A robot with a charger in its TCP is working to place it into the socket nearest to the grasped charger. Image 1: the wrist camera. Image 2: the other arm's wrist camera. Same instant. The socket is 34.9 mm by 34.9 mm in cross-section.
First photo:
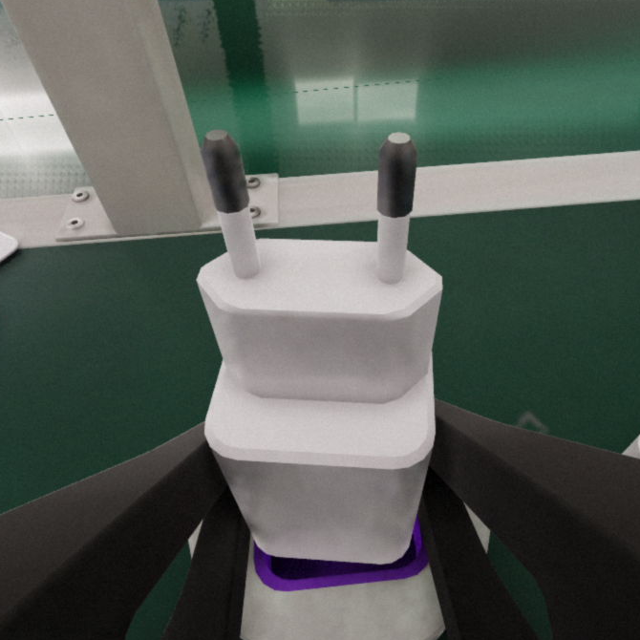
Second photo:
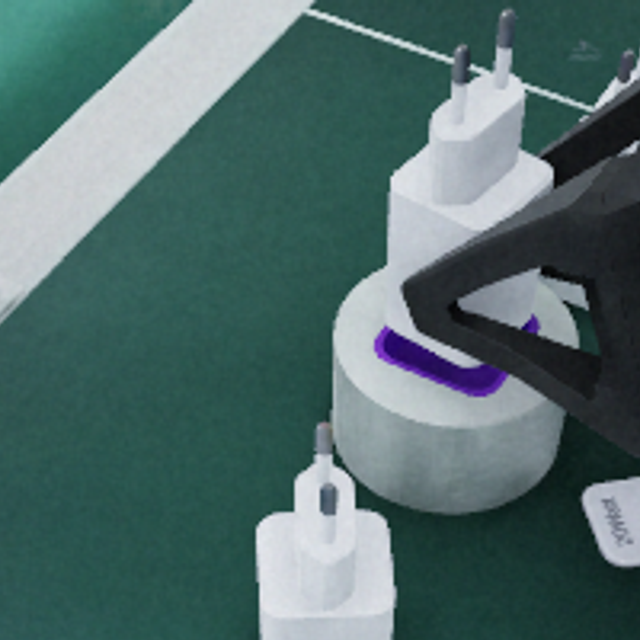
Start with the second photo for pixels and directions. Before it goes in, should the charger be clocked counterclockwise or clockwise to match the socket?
counterclockwise

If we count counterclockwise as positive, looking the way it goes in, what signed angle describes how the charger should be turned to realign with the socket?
10°

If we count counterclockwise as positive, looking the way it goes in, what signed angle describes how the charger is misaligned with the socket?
-10°

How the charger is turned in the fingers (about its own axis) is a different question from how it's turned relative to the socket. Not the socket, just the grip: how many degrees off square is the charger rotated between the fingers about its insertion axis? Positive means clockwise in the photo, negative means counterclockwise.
9°

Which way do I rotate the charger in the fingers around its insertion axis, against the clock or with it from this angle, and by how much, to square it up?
Against the clock, 9°

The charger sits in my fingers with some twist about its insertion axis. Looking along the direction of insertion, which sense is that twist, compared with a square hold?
Clockwise
